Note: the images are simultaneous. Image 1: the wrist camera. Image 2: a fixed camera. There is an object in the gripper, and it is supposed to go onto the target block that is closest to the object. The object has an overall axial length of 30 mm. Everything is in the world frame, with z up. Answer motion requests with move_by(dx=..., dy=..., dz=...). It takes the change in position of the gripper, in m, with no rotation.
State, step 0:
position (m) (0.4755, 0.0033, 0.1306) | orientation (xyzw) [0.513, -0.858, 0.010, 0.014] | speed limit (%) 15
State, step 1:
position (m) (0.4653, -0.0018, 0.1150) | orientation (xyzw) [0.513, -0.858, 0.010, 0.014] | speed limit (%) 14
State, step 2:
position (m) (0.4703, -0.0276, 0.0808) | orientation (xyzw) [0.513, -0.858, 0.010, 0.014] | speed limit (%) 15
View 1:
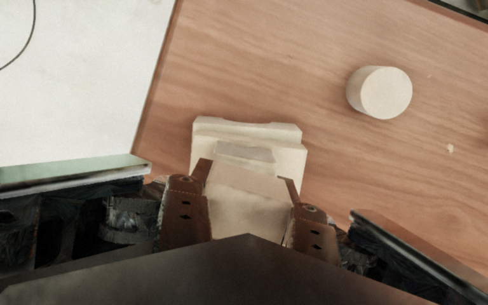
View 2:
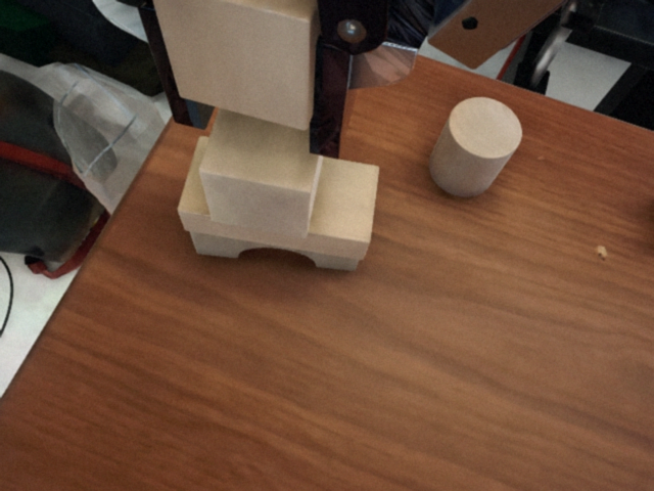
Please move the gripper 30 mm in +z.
move_by(dx=0.0000, dy=0.0000, dz=0.0300)

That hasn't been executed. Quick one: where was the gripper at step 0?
(0.4755, 0.0033, 0.1306)

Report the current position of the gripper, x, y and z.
(0.4703, -0.0276, 0.0808)

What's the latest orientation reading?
[0.513, -0.858, 0.010, 0.014]
